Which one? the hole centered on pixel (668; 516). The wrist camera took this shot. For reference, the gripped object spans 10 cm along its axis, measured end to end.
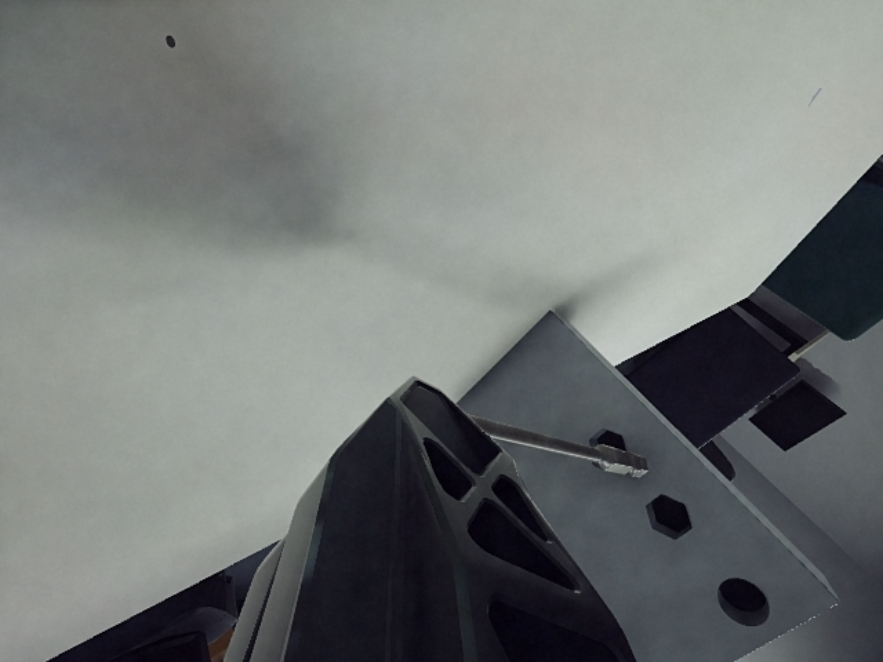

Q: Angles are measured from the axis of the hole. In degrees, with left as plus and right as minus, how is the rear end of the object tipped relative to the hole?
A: +10°
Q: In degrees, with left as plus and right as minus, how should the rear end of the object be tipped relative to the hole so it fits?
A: -10°
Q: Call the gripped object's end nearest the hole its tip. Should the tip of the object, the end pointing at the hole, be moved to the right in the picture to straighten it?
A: No
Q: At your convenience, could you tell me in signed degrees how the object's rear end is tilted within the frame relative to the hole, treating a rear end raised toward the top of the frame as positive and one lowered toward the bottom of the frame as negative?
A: +9°
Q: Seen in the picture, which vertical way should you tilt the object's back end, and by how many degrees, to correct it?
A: Down, 9°
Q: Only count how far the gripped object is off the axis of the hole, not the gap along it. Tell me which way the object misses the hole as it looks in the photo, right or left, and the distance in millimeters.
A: Left, 5 millimeters
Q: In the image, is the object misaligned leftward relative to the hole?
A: Yes
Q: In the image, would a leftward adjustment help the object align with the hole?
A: No
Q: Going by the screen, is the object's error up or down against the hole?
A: The error is up on the screen.
